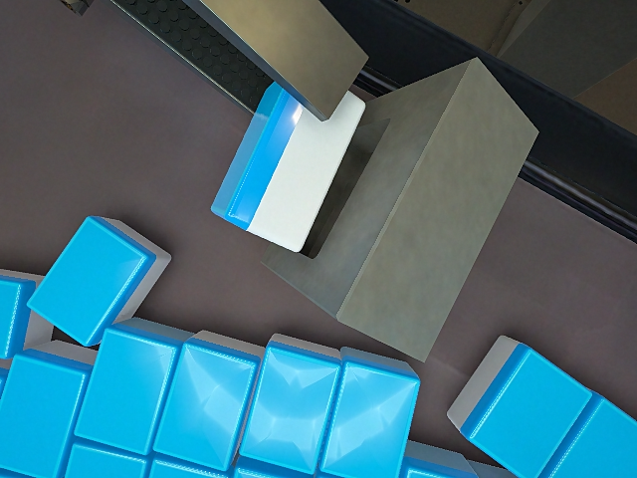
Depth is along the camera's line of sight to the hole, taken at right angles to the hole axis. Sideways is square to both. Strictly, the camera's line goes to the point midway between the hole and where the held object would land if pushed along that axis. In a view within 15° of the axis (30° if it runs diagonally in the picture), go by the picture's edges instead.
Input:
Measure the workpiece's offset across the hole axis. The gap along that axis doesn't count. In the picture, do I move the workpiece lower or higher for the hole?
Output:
Move it higher in the picture.
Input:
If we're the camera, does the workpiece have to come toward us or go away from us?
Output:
away from us
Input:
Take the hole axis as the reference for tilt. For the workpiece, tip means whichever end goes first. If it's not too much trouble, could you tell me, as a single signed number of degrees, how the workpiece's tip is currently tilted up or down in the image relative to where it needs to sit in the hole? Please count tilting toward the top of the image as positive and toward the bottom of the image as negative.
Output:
+5°
